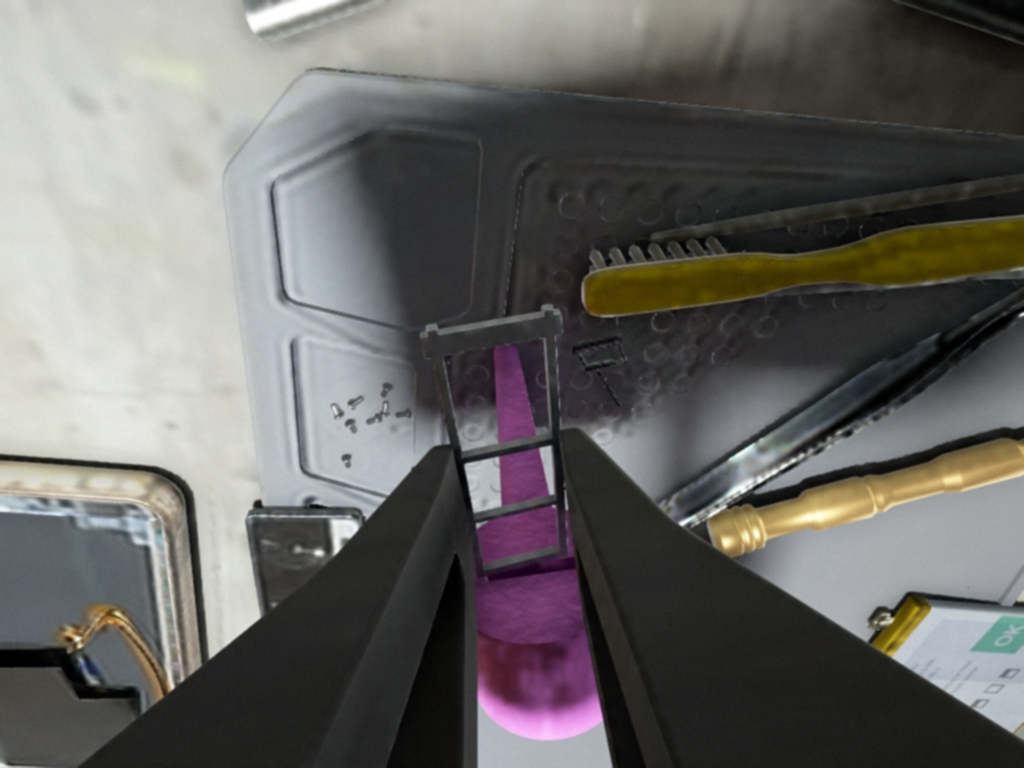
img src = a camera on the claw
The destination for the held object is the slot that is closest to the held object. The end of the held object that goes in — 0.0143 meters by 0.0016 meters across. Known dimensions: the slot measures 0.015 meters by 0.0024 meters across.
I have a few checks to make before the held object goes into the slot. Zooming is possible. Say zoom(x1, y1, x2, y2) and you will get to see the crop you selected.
zoom(260, 230, 680, 650)
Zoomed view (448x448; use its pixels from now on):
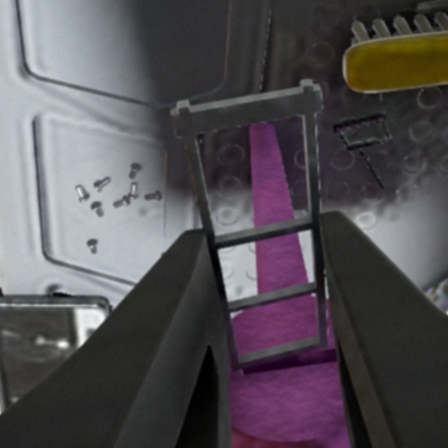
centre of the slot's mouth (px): (293, 361)
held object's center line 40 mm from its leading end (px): (245, 111)
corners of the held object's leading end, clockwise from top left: (229, 364), (328, 344), (330, 353), (231, 373)
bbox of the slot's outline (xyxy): [240, 347, 347, 375]
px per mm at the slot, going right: 7.1
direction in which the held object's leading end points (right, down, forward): [0.11, 0.83, 0.55]
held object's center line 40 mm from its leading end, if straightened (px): (239, 113)
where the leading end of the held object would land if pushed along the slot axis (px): (281, 363)
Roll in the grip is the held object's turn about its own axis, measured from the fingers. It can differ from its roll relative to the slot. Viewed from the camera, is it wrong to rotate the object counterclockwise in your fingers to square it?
Yes
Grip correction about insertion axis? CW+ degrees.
+7°
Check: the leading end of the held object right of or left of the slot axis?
left
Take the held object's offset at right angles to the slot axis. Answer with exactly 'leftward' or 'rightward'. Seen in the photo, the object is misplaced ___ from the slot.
leftward
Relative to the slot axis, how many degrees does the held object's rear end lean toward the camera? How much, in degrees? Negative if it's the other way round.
0
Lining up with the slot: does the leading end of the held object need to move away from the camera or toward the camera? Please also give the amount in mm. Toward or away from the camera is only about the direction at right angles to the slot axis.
away, 0.2 mm
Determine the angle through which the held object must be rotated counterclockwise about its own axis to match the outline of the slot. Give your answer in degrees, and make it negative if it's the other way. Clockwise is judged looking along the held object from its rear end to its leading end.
-5
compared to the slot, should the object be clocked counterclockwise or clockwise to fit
clockwise
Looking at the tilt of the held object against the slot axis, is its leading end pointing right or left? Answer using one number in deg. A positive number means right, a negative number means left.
-1
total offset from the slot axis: 1.8 mm
